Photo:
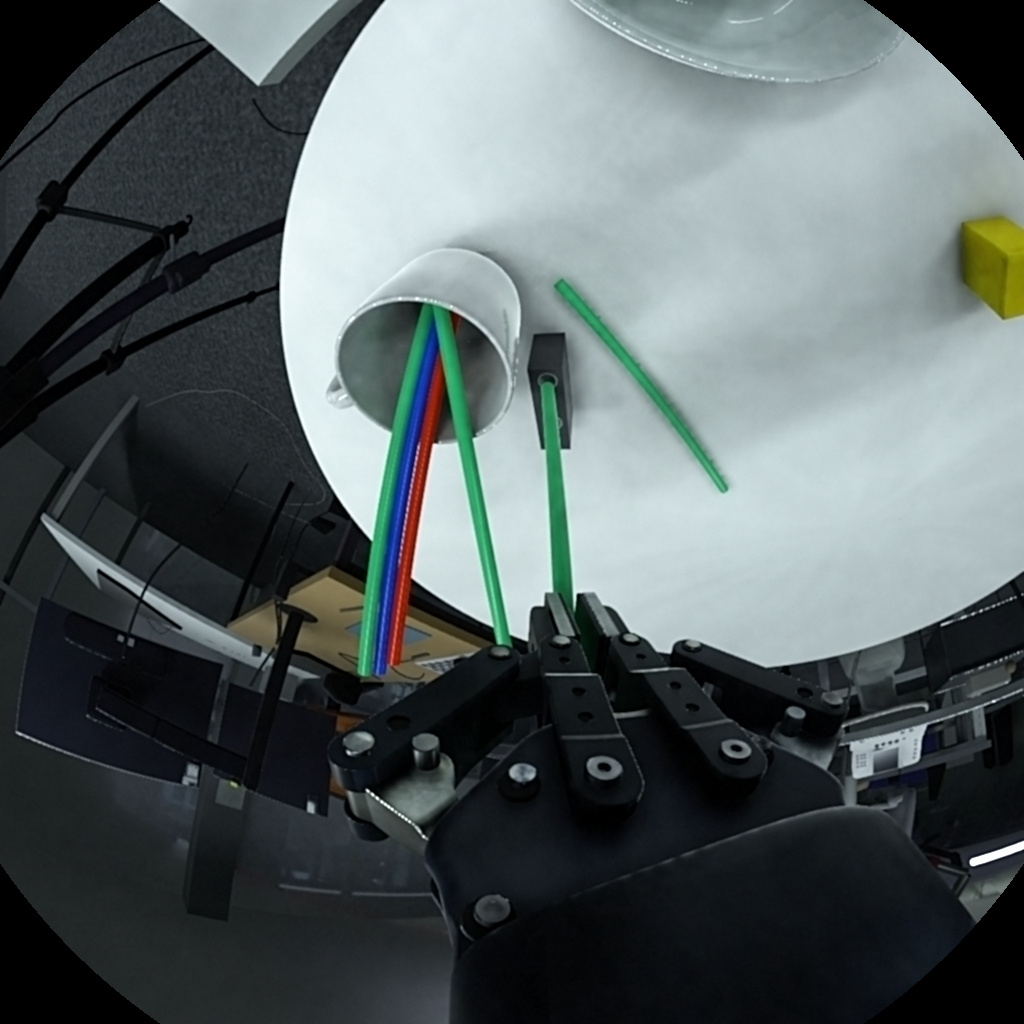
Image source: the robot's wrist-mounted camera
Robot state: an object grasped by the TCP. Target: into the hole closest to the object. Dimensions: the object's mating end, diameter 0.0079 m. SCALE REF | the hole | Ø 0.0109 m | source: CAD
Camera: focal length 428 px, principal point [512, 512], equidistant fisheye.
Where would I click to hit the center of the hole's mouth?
[547, 381]
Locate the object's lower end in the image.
[547, 387]
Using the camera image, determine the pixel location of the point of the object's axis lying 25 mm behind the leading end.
[549, 414]
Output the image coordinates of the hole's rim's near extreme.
[548, 374]
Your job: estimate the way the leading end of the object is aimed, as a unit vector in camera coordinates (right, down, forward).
[0.01, -0.82, 0.58]
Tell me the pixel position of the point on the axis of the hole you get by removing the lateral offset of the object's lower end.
[546, 387]
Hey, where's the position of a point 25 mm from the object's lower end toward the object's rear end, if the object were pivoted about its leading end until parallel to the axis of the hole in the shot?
[543, 414]
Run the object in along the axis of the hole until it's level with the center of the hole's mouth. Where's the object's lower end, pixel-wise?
[548, 381]
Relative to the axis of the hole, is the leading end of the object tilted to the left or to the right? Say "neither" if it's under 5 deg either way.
left
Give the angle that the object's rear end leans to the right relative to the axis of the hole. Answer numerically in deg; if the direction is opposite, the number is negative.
7
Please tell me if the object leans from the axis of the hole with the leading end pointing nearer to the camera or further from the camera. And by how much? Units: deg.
1 deg further
